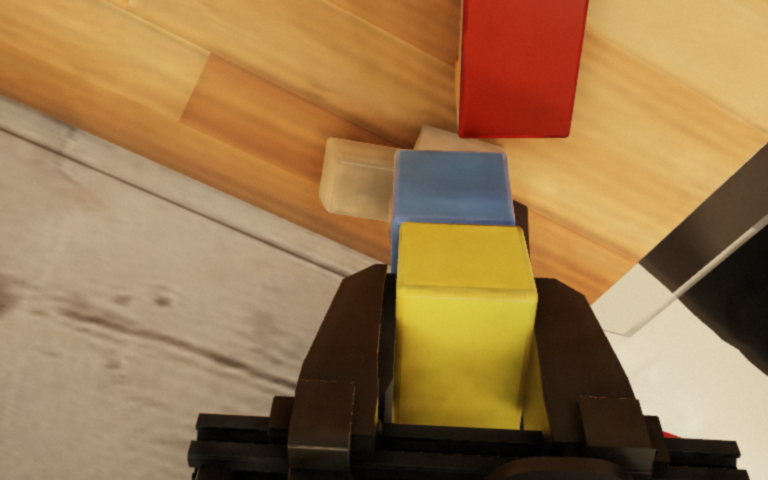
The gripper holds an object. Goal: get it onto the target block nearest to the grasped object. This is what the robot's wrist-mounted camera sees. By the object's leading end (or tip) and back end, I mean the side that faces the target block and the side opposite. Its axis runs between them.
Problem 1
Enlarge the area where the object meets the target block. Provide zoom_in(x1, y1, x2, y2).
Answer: zoom_in(300, 50, 710, 460)
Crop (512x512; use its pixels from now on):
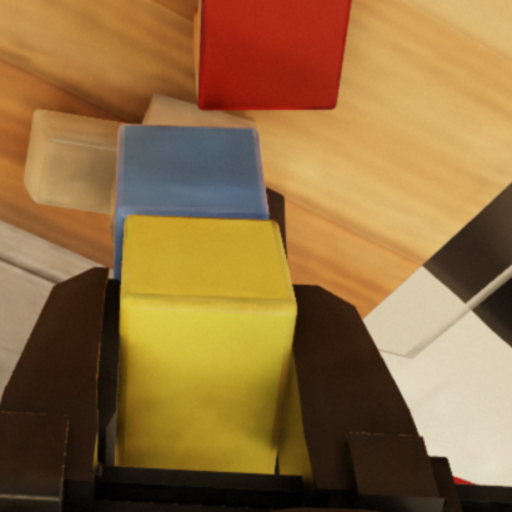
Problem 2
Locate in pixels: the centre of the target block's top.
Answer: [182, 327]
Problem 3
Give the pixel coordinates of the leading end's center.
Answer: [191, 346]
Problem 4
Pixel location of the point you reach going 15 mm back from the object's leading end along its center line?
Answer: [193, 395]
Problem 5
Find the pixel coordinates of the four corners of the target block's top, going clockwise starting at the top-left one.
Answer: [115, 210], [273, 216], [236, 423], [107, 418]
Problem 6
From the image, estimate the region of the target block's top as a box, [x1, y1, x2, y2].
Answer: [107, 210, 273, 423]
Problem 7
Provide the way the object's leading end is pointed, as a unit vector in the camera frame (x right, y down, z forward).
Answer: [0.04, -0.51, 0.86]
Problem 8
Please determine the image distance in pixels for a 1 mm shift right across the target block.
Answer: 5.0
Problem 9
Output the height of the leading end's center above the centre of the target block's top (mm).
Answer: 5.5
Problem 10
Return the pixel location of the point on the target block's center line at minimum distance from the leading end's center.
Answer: [182, 347]
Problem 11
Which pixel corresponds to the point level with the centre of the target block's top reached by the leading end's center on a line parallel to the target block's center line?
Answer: [190, 326]
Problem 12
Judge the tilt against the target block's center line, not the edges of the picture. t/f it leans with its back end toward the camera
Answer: true
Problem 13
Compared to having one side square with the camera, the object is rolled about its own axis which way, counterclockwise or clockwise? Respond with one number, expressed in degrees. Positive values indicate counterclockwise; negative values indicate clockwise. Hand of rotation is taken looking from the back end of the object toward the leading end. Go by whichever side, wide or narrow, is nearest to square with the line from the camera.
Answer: -6
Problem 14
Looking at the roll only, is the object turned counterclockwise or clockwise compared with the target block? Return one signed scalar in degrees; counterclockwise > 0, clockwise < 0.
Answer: 1
